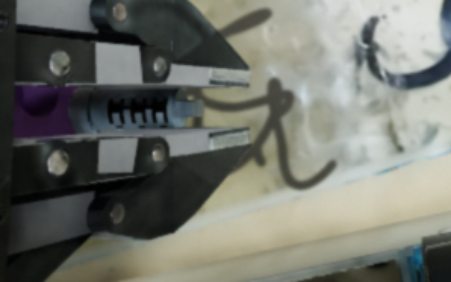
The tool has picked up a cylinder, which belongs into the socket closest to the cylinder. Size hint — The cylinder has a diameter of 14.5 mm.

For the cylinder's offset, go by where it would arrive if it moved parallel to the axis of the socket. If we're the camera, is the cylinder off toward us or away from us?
toward us
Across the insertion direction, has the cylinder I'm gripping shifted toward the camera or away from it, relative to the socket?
It has shifted toward the camera.
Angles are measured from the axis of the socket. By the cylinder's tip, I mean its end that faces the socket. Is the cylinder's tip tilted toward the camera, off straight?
Yes.
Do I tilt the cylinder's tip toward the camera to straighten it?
No.
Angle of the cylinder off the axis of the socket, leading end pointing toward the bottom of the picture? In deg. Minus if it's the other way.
-6.9
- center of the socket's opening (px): (37, 88)
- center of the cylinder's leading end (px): (82, 109)
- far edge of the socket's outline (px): (58, 86)
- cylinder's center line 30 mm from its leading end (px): (195, 108)
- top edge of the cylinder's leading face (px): (82, 84)
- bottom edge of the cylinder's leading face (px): (83, 135)
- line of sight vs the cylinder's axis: 63.3°
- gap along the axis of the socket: 0.0164 m
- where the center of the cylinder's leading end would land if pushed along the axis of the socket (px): (22, 116)
